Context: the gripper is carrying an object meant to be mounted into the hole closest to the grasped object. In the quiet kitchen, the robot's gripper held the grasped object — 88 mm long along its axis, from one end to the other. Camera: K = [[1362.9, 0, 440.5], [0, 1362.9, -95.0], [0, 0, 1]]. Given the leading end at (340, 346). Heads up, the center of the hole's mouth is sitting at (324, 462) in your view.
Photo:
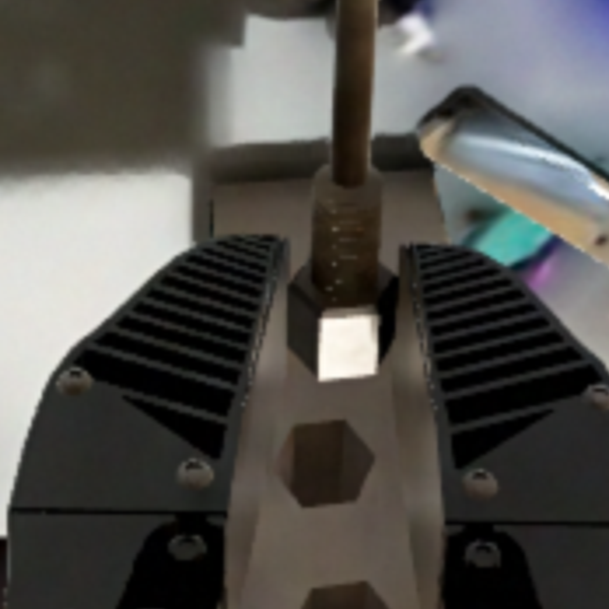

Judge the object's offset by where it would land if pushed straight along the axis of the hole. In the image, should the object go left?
Yes
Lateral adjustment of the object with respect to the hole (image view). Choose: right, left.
Left
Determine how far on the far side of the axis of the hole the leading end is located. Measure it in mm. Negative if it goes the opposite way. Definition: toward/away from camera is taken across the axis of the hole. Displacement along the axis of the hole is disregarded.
-3
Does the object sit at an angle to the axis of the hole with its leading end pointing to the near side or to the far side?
near side
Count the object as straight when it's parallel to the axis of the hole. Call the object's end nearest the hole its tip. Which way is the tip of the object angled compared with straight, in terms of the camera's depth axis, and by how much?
Toward the camera, 8.9°
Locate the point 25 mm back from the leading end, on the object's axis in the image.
(347, 210)
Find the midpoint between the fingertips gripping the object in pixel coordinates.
(342, 301)
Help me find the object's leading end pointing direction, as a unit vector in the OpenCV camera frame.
[-0.07, 0.90, 0.44]
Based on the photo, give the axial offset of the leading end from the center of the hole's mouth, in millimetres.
35
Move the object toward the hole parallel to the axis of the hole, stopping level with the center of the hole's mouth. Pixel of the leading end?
(332, 481)
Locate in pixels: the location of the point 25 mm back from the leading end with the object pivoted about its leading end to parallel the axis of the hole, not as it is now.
(347, 230)
